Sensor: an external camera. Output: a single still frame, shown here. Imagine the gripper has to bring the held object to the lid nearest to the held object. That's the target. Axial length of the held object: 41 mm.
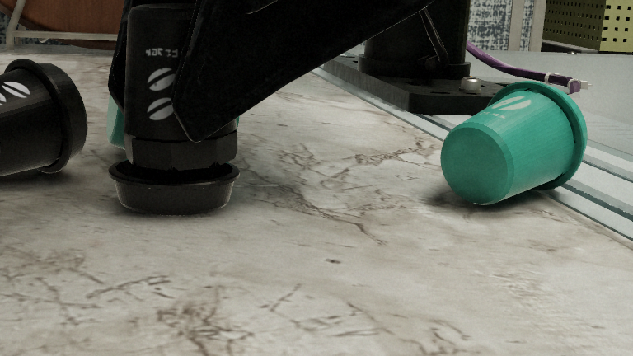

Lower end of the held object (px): (181, 156)
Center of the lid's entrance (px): (174, 167)
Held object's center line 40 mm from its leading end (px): (176, 9)
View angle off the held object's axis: 75.8°
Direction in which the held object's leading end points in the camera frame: [-0.01, 0.96, 0.27]
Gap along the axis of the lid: 0.39 cm
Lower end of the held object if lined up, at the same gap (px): (175, 154)
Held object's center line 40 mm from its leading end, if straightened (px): (183, 9)
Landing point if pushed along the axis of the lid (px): (181, 169)

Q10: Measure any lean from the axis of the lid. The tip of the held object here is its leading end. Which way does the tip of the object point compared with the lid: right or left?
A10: Right

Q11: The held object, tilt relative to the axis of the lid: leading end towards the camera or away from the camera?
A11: Away

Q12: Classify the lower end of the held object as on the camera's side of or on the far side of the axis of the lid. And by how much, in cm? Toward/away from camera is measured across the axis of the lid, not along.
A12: Camera's side, 0.23 cm

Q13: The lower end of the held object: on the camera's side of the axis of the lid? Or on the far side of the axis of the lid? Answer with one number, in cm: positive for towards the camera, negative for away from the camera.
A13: 0.23
